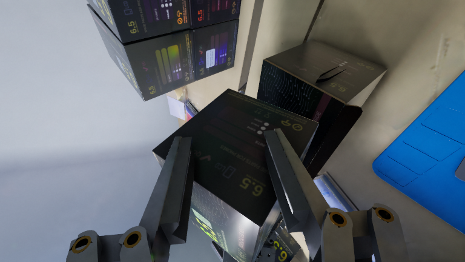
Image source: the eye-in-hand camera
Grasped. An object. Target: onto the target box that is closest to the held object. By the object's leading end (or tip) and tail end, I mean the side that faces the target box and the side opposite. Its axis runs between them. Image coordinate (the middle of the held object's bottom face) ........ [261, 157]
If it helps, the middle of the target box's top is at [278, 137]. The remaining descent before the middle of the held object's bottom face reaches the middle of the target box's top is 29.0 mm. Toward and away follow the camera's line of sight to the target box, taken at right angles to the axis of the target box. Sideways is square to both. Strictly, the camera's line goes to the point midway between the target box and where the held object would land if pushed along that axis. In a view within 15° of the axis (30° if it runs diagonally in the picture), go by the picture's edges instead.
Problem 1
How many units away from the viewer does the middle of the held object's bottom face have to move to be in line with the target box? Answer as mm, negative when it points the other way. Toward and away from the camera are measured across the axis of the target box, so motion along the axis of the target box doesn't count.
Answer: -15.2
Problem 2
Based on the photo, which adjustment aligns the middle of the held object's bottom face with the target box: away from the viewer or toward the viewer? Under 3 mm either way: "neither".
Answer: toward
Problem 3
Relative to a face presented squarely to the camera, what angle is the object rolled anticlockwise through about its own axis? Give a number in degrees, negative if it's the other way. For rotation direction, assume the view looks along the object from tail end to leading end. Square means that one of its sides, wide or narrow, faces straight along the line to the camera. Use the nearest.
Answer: 15.4
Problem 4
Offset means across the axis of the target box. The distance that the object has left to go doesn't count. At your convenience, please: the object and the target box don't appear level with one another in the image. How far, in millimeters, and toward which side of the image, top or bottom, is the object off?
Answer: Toward the bottom, 6.7 mm
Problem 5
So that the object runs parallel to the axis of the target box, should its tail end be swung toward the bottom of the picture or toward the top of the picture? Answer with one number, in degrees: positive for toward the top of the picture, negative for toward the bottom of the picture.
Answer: 14.7
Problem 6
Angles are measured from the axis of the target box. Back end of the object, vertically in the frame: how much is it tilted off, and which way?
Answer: 14.7°, down
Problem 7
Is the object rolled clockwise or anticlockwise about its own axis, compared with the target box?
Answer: anticlockwise
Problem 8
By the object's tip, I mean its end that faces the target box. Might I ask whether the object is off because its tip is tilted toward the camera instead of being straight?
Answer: No
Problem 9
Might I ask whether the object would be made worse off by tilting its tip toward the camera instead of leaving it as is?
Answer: No
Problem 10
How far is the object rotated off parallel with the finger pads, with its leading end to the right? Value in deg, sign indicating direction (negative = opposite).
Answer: 39.7
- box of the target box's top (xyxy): [247, 59, 346, 194]
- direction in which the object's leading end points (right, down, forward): [0.57, -0.61, 0.55]
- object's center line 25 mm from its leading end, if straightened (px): [247, 167]
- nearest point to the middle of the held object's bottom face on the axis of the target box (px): [263, 149]
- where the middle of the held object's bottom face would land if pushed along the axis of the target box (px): [276, 146]
